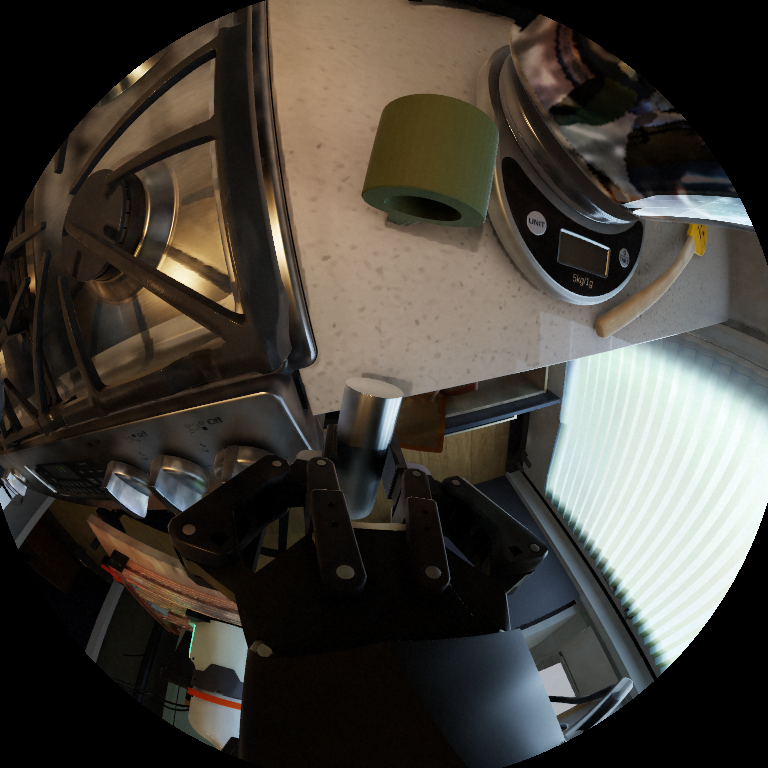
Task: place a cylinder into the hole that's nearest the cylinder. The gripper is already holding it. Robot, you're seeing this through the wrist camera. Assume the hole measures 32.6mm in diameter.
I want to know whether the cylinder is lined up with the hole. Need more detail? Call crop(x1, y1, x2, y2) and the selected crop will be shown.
crop(150, 150, 610, 610)
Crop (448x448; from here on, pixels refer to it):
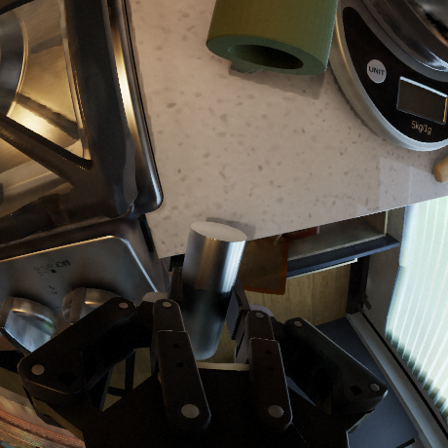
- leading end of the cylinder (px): (219, 230)
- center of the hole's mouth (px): (265, 57)
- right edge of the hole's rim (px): (302, 66)
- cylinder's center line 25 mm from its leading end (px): (209, 272)
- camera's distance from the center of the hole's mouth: 12.3 cm
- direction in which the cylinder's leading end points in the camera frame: [0.22, -0.94, -0.26]
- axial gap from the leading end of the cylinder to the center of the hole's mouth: 88 mm
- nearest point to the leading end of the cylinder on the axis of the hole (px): (226, 244)
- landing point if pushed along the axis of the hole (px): (253, 62)
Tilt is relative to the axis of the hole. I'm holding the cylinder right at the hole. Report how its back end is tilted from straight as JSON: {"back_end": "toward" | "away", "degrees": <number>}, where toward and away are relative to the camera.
{"back_end": "toward", "degrees": 6}
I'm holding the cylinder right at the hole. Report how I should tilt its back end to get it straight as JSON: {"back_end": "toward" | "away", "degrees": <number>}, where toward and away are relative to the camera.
{"back_end": "away", "degrees": 6}
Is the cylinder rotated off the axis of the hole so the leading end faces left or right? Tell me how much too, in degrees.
2° right
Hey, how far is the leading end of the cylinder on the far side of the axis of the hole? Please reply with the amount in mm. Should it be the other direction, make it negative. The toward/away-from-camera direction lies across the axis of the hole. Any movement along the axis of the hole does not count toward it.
15
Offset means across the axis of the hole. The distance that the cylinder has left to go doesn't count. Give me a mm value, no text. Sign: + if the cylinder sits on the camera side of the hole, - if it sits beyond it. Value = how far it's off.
-15
